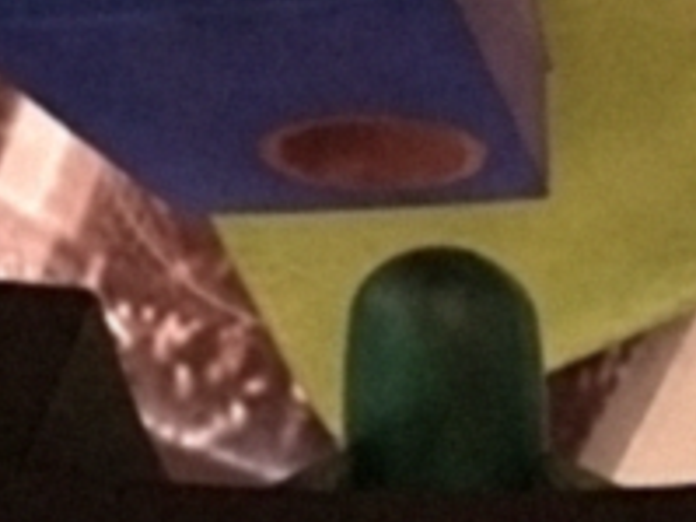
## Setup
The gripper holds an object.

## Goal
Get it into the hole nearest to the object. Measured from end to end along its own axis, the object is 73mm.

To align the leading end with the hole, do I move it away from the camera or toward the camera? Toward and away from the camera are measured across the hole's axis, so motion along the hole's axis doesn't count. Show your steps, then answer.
Leading end at (441, 248), hole at (372, 156)
Gap along the axis ≈ 14.3 mm
Pushed straight in, it lands at (440, 150)
Its miss has a component of 6.9 px toward the camera
Scale that way ≈ 2.33 px/mm
Offset = 6.9 / 2.33 = 3.0 mm
=> away

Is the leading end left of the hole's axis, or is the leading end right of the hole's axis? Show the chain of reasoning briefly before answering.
Leading end at (441, 248), hole at (372, 156)
Gap along the axis ≈ 14.3 mm
Pushed straight in, it lands at (440, 150)
Its miss has a component of 67.8 px right
Scale that way ≈ 7.13 px/mm
Offset = 67.8 / 7.13 = 9.5 mm
=> right

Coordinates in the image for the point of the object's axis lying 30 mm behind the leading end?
(440, 466)

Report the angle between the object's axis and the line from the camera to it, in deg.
74 degrees

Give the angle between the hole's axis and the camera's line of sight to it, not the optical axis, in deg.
71 degrees

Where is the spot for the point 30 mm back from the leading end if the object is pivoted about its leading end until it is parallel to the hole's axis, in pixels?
(443, 466)
